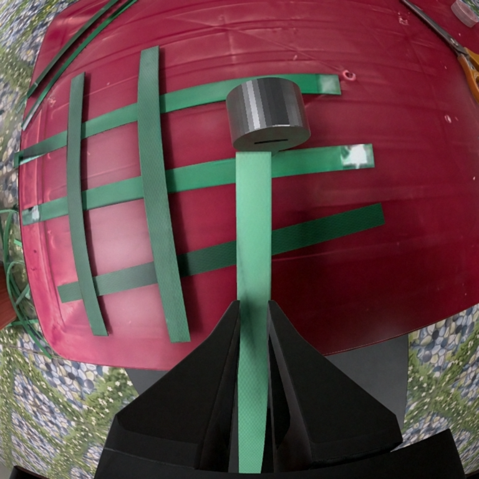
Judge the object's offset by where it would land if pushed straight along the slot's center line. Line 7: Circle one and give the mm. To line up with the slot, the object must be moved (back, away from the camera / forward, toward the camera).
Back, away from the camera, 15.5 mm
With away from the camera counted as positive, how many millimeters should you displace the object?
15.5 mm
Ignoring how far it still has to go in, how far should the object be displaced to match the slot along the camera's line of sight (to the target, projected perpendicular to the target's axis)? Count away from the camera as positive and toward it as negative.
+15.5 mm
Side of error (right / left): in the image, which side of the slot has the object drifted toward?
Left
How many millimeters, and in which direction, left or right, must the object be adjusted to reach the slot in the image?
9.6 mm, right
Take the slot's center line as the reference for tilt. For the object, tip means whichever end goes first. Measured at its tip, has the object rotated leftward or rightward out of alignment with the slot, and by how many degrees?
Rightward, 7.3°
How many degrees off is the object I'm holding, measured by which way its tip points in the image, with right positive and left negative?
7.3°
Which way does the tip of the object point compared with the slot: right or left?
Right
